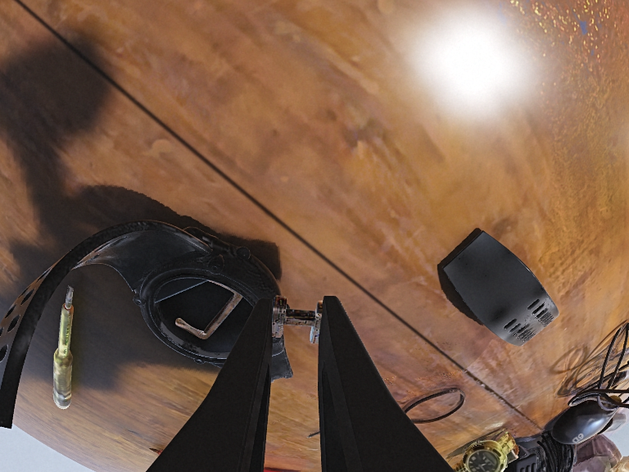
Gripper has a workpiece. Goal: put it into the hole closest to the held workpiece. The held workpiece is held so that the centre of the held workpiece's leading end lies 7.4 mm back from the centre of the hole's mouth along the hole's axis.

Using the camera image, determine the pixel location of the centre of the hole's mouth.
(204, 322)
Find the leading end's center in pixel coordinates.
(298, 315)
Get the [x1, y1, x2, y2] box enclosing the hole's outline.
[151, 278, 261, 356]
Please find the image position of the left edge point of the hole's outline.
(151, 309)
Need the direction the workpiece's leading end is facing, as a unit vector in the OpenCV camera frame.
[-0.03, -0.52, 0.85]
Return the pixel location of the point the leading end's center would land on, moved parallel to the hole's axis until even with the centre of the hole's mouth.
(299, 297)
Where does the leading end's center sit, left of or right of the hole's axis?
right
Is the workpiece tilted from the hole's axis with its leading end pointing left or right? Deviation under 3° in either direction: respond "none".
none
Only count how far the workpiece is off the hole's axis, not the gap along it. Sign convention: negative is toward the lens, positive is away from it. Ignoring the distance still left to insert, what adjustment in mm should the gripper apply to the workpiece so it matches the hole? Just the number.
18.5
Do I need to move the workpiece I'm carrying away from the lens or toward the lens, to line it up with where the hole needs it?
I need to move it away from the lens.
